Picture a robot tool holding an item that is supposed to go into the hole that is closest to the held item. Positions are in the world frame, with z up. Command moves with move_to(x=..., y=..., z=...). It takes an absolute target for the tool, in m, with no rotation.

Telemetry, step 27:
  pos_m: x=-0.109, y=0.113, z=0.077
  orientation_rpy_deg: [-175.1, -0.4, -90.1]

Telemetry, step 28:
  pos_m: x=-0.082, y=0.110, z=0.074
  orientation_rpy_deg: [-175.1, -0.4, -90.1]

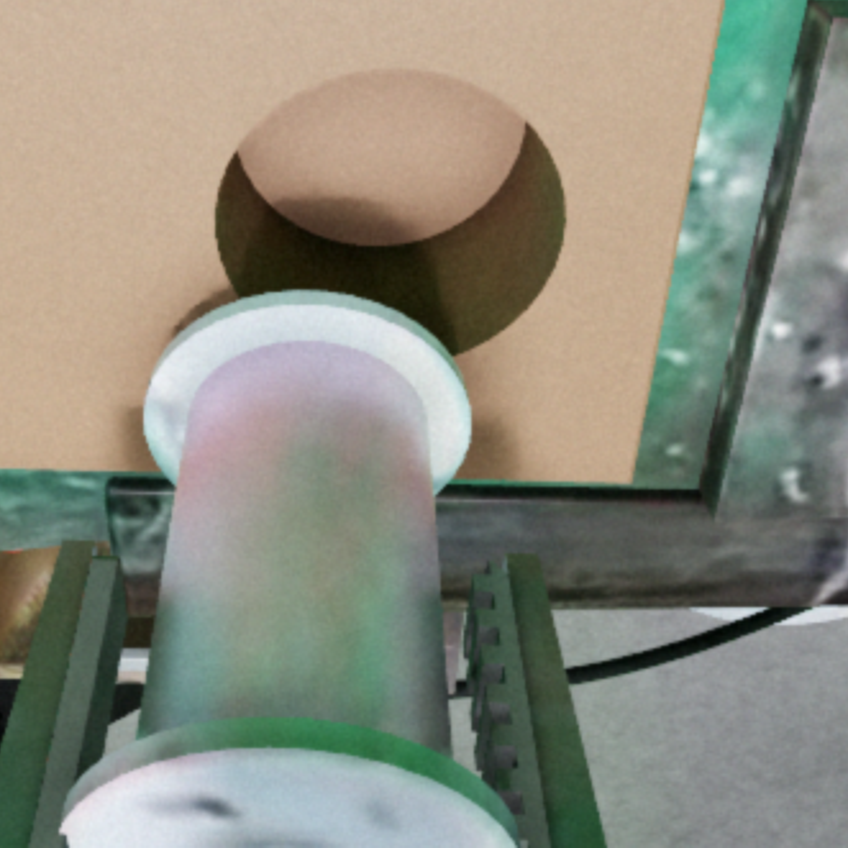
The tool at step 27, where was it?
x=-0.109, y=0.113, z=0.077
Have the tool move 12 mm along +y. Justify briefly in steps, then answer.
Now at x=-0.082, y=0.110, z=0.074
Move by x=0.000, y=0.012, z=0.000
x: -0.082 + 0.000 = -0.082
y: 0.110 + 0.012 = 0.122
z: 0.074 + 0.000 = 0.074
Answer: move_to(x=-0.082, y=0.122, z=0.074)
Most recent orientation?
[-175.1, -0.4, -90.1]
